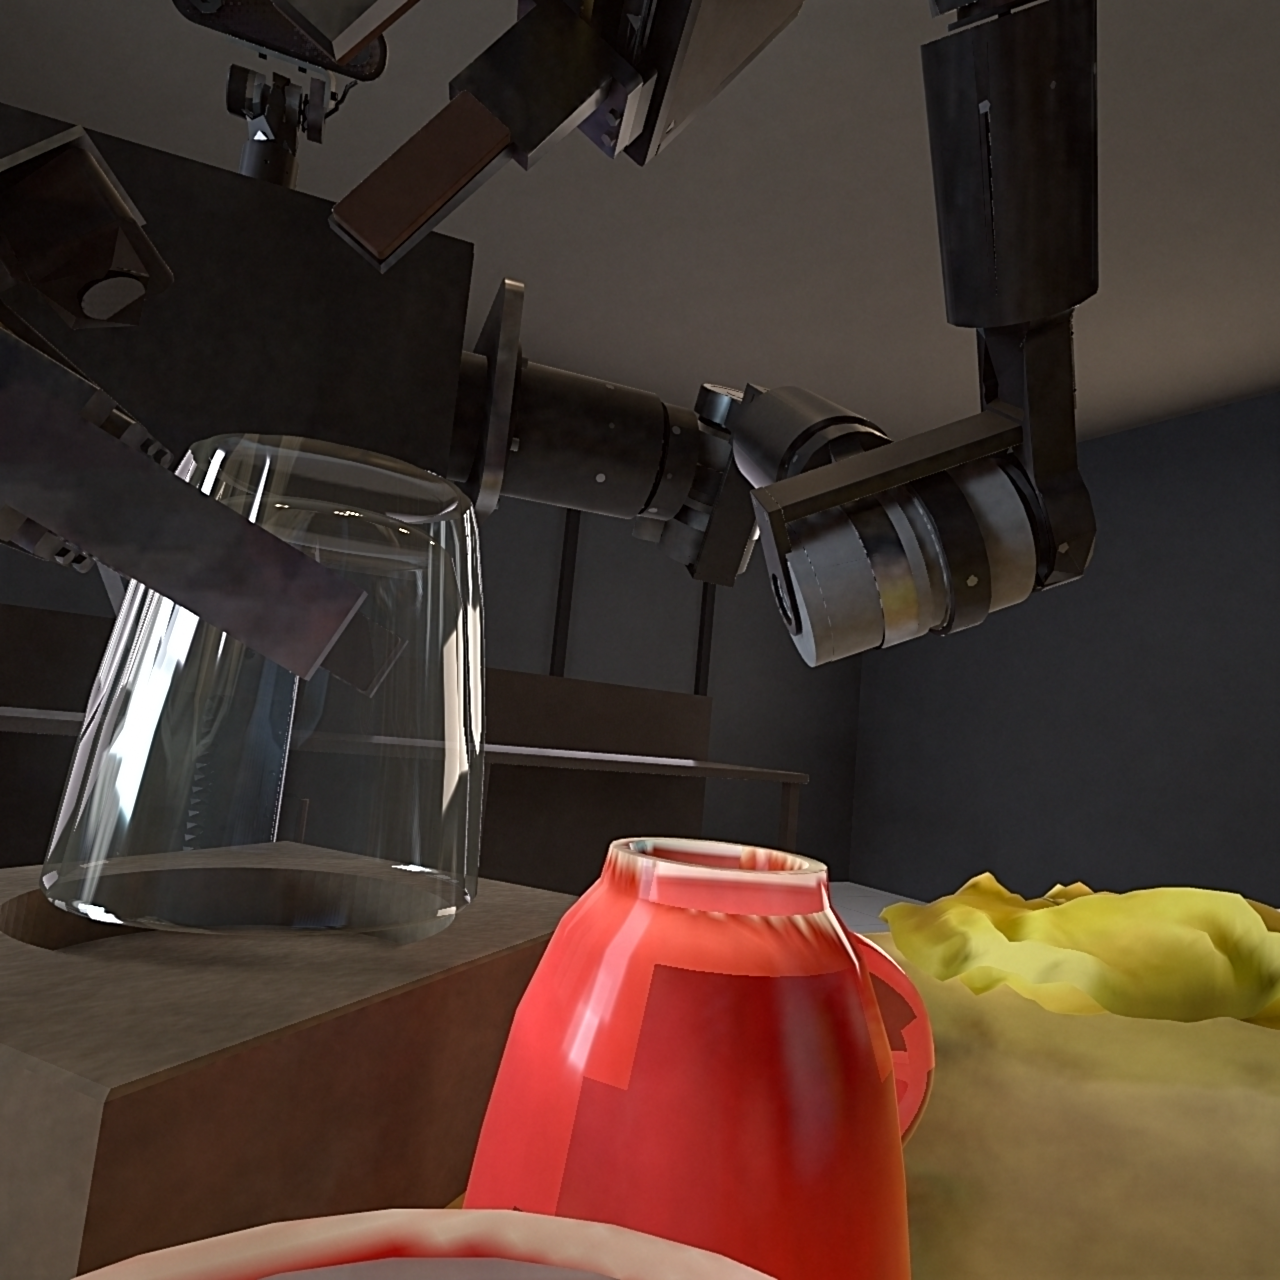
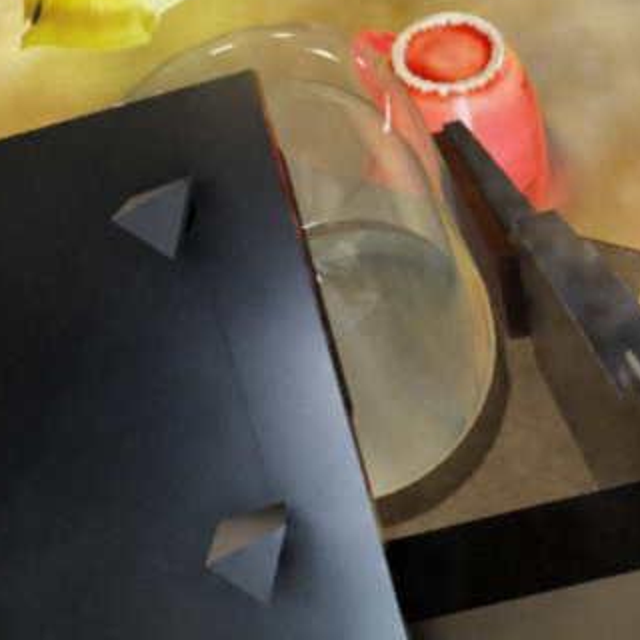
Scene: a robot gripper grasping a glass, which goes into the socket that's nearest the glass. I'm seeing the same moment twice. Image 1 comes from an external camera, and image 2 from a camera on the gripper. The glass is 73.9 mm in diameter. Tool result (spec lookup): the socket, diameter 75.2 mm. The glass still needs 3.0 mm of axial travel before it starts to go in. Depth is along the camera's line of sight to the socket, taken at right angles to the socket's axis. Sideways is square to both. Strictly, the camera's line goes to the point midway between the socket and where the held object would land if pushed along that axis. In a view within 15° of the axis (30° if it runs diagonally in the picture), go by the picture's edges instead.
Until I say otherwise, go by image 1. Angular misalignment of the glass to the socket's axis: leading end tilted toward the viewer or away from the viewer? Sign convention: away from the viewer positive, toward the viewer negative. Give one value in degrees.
-1
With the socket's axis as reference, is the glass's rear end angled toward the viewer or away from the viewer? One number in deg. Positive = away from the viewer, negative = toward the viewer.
1
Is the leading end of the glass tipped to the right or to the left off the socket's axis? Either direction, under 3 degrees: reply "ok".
ok
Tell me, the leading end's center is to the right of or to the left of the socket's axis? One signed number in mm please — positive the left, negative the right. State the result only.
-4.6
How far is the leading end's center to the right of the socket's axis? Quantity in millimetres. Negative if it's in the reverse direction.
4.6
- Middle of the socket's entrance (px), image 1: (248, 905)
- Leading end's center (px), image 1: (277, 888)
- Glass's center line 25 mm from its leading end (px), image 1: (297, 755)
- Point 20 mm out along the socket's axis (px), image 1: (264, 796)
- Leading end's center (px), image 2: (341, 340)
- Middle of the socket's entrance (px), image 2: (352, 360)
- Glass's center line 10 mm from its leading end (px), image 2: (332, 323)
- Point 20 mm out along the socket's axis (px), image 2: (337, 325)
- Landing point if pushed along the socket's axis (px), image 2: (343, 345)
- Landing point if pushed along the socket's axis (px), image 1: (275, 904)
